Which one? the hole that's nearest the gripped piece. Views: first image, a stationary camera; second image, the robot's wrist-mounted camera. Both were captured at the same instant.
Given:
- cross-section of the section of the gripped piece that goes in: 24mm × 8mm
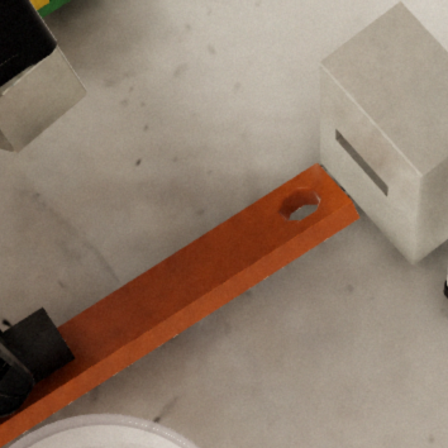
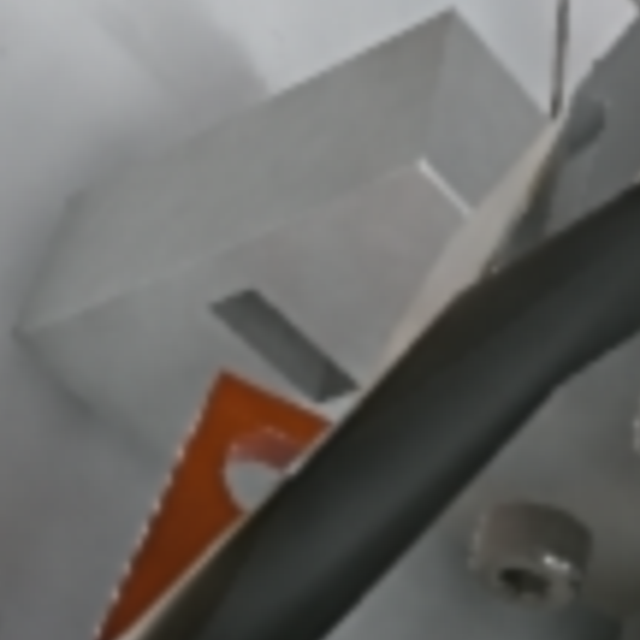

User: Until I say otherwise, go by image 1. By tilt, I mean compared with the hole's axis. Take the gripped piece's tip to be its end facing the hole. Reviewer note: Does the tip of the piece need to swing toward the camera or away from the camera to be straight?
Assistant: The tip needs to swing 5° away from the camera.
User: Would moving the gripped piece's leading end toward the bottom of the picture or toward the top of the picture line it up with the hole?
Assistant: up
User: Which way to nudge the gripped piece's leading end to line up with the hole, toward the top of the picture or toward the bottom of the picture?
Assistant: up
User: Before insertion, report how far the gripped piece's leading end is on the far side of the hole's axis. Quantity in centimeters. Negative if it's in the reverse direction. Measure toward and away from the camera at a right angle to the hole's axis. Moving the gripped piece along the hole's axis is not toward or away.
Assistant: -0.25
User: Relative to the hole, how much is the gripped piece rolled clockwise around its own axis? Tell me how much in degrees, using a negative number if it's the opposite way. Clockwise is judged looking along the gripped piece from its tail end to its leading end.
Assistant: -31
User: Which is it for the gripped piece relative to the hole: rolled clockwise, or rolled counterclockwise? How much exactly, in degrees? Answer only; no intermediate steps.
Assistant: 31° counterclockwise
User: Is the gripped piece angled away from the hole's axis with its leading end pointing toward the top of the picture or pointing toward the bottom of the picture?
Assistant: down
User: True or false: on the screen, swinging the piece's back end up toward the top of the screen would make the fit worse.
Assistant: True
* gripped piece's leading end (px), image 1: (338, 189)
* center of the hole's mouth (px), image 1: (361, 162)
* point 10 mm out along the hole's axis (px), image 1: (336, 182)
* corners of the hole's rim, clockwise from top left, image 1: (335, 128), (388, 186), (387, 197), (335, 139)
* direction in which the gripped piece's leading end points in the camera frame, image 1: [0.84, -0.53, 0.08]
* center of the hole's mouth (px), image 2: (285, 348)
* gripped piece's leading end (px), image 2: (291, 419)
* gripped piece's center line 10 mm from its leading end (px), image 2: (269, 473)
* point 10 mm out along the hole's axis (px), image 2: (271, 402)
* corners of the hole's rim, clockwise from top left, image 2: (205, 306), (252, 286), (364, 389), (316, 405)
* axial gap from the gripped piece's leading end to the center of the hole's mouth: 1.16 cm
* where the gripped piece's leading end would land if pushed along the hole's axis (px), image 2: (307, 356)
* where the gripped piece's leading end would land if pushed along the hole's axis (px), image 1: (367, 167)
